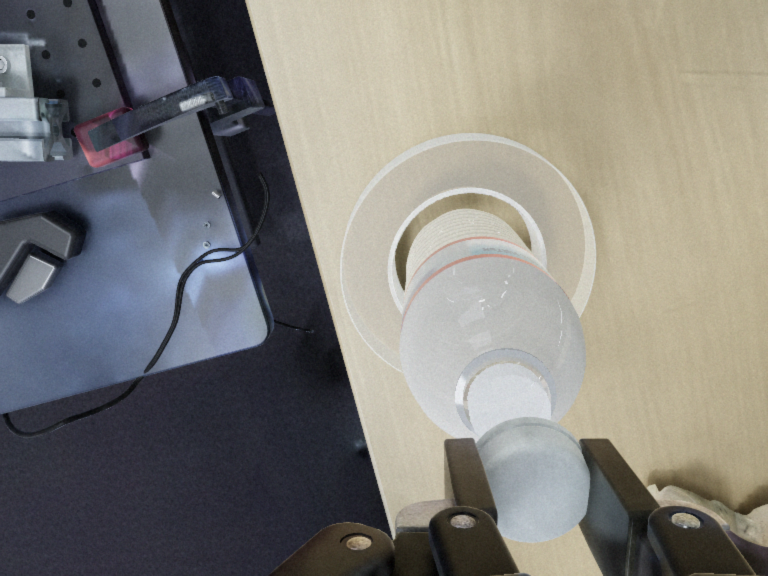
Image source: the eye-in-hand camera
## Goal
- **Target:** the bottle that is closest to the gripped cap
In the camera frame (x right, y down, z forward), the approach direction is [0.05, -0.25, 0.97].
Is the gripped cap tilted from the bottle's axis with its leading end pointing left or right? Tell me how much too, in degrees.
0°

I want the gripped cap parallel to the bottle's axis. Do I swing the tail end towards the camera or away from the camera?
Towards

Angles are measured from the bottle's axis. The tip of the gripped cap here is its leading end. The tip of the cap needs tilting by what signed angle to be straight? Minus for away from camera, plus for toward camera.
-5°

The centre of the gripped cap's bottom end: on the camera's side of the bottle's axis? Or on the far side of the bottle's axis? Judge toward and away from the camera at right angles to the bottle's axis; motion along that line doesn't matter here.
Far side

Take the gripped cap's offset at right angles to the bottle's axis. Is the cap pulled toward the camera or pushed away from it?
pushed
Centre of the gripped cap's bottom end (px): (525, 467)
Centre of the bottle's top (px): (510, 413)
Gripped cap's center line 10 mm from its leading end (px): (533, 492)
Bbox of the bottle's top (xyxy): [470, 375, 550, 449]
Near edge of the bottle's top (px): (499, 376)
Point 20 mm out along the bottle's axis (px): (520, 448)
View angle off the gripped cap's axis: 35°
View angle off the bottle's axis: 26°
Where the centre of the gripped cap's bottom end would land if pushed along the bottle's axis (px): (513, 425)
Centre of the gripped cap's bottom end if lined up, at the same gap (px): (522, 453)
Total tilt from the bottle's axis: 5°
